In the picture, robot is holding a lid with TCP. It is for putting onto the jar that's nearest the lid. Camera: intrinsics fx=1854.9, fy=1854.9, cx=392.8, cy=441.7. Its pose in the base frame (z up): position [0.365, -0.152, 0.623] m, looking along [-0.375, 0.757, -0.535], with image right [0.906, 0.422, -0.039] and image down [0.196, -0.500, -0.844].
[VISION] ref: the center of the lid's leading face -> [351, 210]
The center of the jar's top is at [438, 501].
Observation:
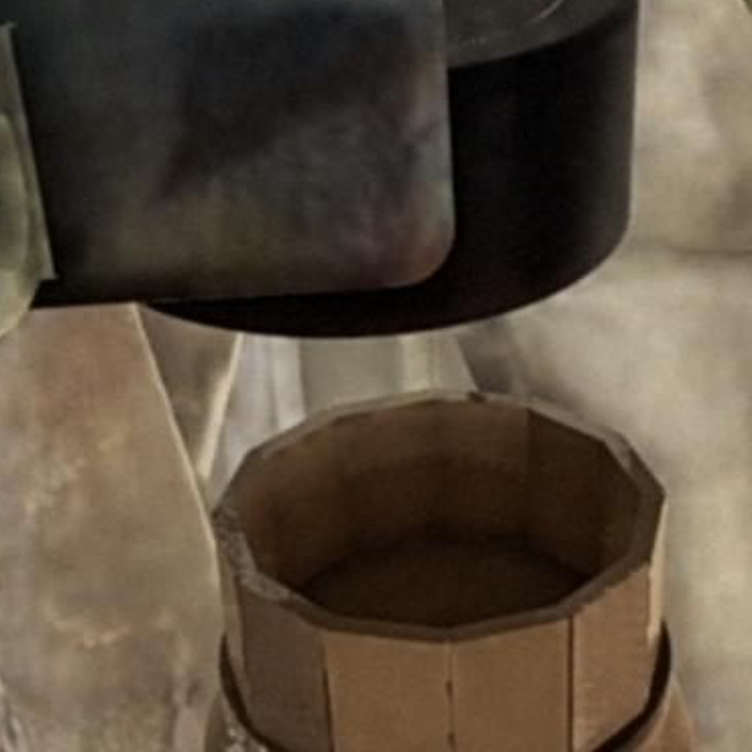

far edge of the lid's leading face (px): [351, 109]
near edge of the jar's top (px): [449, 643]
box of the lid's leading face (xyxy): [74, 109, 629, 340]
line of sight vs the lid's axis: 66°
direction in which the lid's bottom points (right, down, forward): [0.03, 0.86, 0.52]
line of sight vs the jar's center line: 56°
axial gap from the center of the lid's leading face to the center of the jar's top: 26 mm
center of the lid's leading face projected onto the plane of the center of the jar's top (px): [366, 484]
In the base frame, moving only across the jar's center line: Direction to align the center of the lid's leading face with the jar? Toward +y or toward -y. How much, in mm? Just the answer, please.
0 mm
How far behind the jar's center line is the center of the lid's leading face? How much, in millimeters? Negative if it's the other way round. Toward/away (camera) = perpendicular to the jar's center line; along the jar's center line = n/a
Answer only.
3
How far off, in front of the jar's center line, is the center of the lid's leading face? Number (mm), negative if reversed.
-3
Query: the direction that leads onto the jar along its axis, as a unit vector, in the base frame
[0.00, 0.00, -1.00]
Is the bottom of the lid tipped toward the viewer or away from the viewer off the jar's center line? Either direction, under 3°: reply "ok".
ok
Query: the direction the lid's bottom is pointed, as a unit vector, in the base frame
[0.00, -0.02, -1.00]
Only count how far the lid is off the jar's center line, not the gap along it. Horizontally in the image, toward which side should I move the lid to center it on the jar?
The right.
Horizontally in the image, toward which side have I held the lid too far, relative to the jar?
The left.
